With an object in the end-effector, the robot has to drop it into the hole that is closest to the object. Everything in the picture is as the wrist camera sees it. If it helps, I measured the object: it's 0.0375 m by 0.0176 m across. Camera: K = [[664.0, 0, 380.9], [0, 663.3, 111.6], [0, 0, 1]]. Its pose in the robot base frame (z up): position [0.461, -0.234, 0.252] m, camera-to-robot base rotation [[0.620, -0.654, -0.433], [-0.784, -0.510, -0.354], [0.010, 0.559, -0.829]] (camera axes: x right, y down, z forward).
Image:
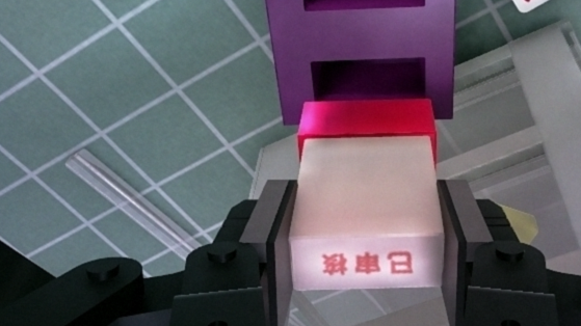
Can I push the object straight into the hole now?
No. Swing the object's tail end 7° away from the camera, pivoting on its leading end. Move the object 7 mm away from the camera. Then slide it straight in.
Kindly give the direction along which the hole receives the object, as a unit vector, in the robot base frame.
[0.00, 0.00, -1.00]
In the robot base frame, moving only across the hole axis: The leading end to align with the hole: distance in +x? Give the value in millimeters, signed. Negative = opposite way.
-6
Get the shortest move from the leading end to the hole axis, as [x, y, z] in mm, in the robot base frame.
[-5.6, -4.5, 0.0]
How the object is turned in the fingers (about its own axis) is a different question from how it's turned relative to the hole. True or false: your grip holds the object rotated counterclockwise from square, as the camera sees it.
True
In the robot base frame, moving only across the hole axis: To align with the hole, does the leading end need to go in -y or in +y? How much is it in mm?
-y, 4 mm
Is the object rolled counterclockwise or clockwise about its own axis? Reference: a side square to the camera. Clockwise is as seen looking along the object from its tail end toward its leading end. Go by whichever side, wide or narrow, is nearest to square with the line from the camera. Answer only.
counterclockwise
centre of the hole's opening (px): (369, 83)
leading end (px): (368, 125)
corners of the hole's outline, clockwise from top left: (310, 61), (425, 57), (425, 105), (315, 109)
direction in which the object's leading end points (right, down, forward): [-0.01, -0.45, 0.89]
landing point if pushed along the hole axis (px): (368, 66)
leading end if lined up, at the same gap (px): (368, 144)
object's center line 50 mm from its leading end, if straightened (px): (366, 245)
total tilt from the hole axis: 7°
